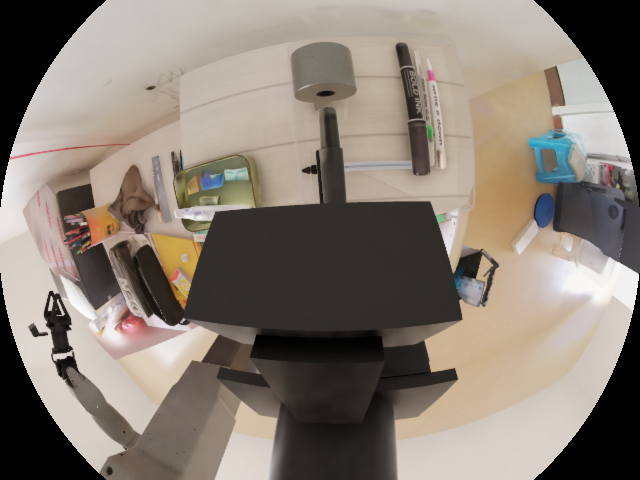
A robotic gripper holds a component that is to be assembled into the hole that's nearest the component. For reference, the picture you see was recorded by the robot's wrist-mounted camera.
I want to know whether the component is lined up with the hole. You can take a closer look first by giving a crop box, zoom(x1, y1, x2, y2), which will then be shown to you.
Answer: zoom(270, 60, 380, 170)
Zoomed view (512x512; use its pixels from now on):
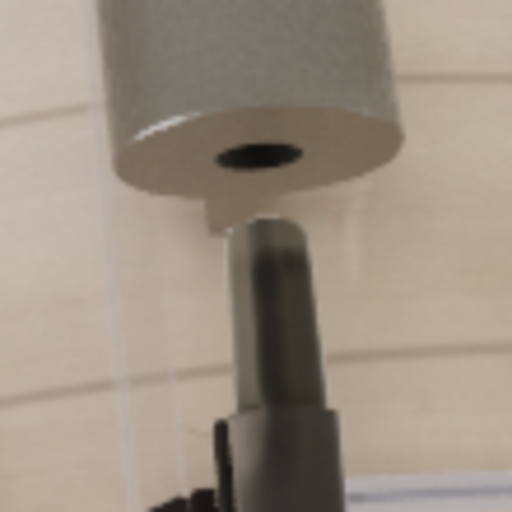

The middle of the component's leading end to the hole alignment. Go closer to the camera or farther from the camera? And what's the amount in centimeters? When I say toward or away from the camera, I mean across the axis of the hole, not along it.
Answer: Unclear from this view: somewhere between 0.00 cm and 1.10 cm farther. I'd look again from closer, or from another side.

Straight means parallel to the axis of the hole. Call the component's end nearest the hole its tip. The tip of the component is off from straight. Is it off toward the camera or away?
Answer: away

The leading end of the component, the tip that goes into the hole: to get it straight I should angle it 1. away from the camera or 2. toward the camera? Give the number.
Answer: 2
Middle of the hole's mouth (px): (258, 157)
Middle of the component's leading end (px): (264, 225)
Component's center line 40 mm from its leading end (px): (287, 467)
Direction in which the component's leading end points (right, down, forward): [-0.08, -0.97, -0.21]
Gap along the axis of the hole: 1.43 cm
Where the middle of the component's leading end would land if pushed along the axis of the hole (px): (254, 143)
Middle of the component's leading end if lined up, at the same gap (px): (268, 235)
